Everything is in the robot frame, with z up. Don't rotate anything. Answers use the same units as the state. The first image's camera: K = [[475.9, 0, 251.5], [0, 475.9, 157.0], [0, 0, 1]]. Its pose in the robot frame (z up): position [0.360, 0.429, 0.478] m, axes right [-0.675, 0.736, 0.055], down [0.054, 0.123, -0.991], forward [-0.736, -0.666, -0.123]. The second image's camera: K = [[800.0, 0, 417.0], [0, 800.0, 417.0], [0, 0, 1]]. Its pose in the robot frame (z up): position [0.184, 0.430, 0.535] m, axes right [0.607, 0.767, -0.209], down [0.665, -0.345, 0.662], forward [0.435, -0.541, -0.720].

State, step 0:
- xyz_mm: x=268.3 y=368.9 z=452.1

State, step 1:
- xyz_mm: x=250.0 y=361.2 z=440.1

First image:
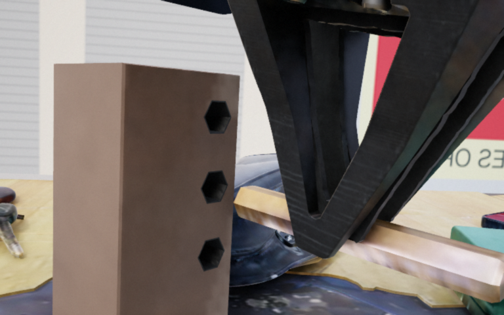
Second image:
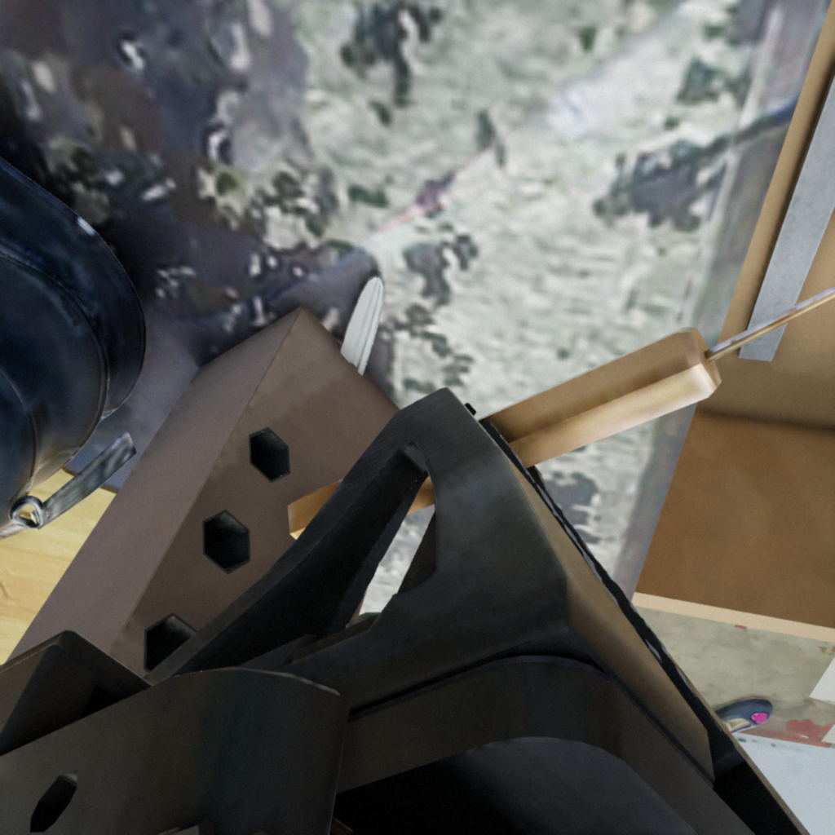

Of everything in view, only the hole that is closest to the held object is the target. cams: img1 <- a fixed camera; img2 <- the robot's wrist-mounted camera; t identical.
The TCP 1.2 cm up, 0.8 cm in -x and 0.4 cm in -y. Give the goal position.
x=242.0 y=357.2 z=452.1
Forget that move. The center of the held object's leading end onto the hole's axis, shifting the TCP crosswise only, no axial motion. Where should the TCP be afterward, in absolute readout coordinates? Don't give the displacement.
x=246.2 y=361.2 z=441.1
